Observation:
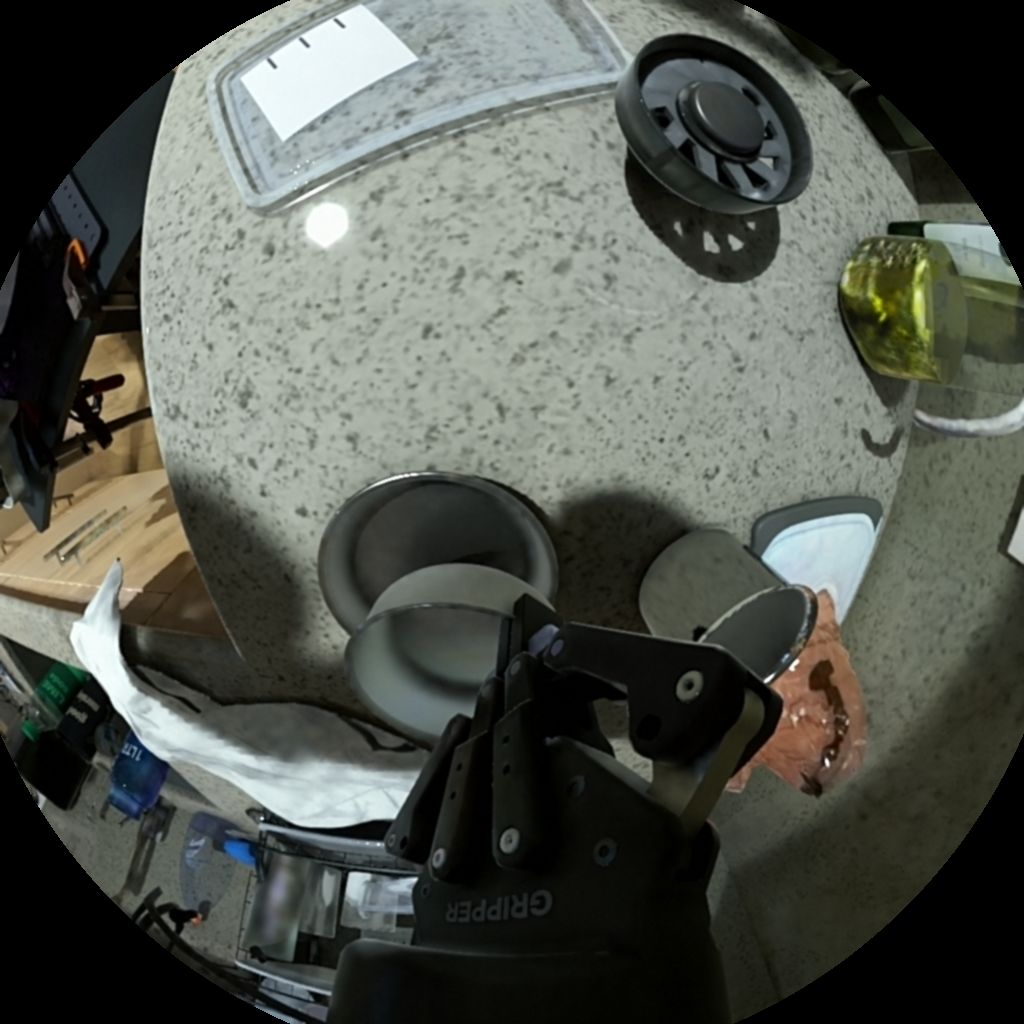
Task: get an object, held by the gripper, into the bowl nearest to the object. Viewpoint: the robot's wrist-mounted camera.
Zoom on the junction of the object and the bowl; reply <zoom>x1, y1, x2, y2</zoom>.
<zoom>140, 250, 680, 790</zoom>
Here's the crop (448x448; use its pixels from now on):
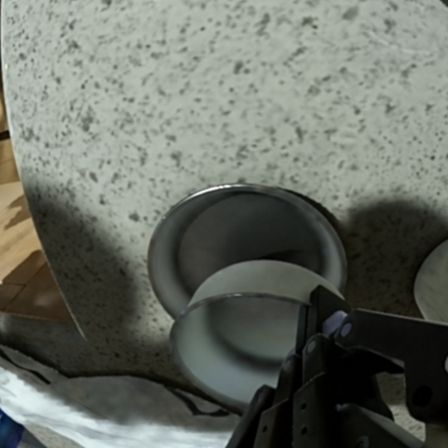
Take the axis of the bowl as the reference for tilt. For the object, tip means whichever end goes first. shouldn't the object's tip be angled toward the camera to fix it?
no
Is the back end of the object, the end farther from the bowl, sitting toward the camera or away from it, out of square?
Away from it
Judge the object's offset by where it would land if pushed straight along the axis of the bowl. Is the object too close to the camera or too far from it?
Too far
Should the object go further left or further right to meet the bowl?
left
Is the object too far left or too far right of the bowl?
right
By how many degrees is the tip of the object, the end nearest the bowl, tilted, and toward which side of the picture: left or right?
7° to the right
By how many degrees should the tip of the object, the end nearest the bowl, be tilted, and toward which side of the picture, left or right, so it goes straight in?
7° to the left
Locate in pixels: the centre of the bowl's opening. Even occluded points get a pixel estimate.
[245, 282]
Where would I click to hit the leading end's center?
[272, 316]
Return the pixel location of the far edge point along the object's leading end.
[269, 358]
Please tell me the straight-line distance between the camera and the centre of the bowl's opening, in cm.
20.9 cm
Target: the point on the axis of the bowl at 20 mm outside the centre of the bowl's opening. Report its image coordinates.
[243, 302]
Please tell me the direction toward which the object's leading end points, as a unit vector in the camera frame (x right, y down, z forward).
[0.02, -0.45, 0.89]
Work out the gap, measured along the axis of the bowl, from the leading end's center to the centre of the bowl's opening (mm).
12.1 mm
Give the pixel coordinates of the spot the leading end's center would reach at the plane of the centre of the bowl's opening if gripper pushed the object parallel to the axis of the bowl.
[272, 304]
